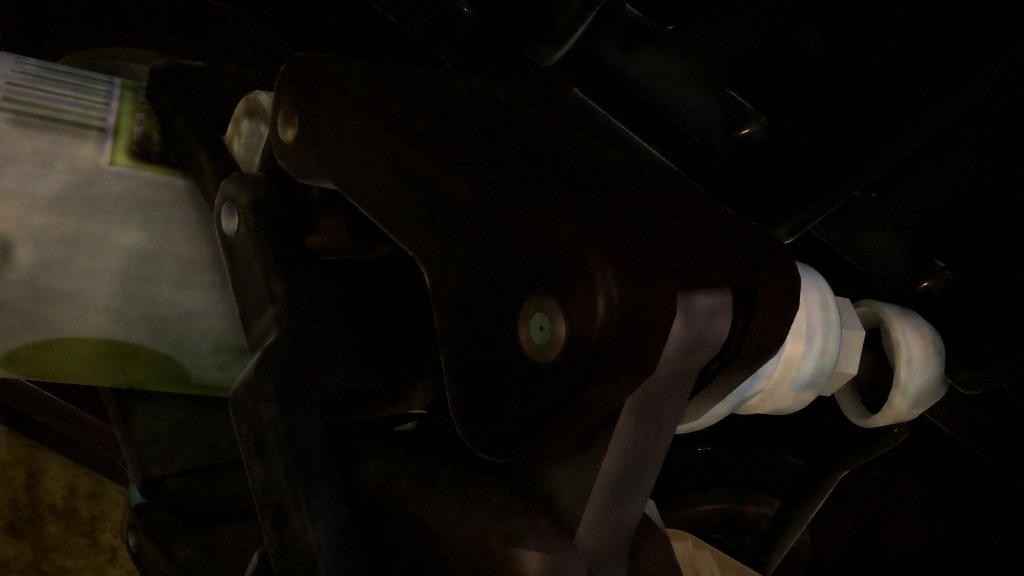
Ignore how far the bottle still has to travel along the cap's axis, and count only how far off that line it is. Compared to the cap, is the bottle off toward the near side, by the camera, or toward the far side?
Toward the far side, 3 mm.

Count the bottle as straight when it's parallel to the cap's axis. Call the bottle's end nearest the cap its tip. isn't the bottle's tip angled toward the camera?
no

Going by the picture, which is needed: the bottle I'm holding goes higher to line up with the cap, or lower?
lower

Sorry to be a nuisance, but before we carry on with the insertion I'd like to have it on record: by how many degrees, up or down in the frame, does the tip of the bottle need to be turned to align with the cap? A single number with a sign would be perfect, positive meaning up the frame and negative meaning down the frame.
+5°

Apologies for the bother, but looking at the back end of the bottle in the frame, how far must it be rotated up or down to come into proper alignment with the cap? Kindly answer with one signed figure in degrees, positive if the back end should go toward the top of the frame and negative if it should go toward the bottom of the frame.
-5°
